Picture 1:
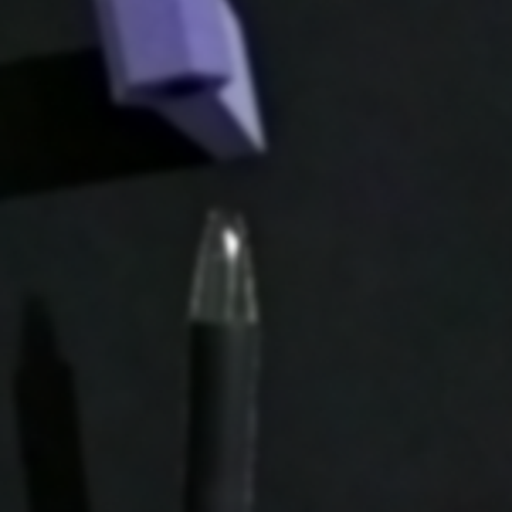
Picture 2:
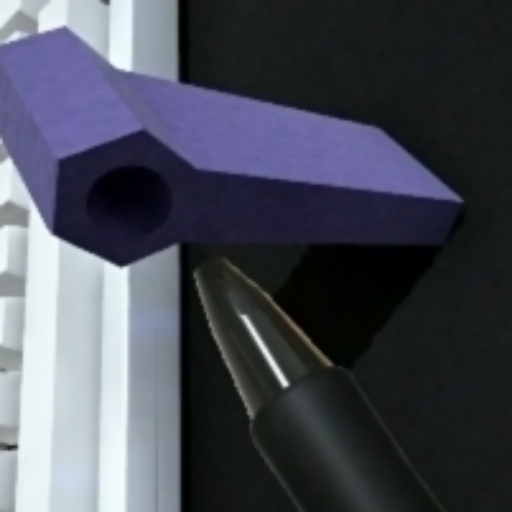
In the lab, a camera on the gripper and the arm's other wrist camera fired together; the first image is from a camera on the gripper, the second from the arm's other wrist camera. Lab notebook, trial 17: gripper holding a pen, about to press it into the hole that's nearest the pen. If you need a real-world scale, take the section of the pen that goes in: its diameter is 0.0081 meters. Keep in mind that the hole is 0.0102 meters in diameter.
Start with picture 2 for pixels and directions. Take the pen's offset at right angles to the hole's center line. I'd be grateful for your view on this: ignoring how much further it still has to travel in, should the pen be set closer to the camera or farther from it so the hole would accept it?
farther
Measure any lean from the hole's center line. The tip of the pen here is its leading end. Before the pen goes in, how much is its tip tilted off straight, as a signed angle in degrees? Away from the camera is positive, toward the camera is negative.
-15°
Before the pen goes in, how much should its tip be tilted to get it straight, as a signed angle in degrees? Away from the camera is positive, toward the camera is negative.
+15°
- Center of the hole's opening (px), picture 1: (174, 90)
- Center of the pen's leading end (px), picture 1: (225, 208)
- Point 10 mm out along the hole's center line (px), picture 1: (186, 151)
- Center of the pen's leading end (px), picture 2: (210, 269)
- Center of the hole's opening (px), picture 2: (131, 203)
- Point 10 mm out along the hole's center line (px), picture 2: (162, 250)
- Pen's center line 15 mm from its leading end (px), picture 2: (287, 382)
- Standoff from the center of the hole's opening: 19.9 mm
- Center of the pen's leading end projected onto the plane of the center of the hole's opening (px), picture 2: (141, 171)
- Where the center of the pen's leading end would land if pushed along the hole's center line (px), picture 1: (202, 85)
